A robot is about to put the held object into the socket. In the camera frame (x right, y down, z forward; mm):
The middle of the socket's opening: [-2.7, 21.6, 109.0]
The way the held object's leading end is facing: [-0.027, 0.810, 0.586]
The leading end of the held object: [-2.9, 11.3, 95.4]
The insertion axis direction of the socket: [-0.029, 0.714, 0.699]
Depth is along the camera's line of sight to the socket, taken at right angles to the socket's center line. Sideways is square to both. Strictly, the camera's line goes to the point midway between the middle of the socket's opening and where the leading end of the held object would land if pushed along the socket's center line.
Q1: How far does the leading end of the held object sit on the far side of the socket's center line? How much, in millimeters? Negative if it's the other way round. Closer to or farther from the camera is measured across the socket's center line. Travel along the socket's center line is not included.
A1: -2.5

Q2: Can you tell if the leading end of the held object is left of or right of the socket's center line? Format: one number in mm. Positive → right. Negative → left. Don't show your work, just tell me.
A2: -0.7

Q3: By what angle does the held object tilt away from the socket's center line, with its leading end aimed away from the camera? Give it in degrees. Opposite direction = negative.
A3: -9
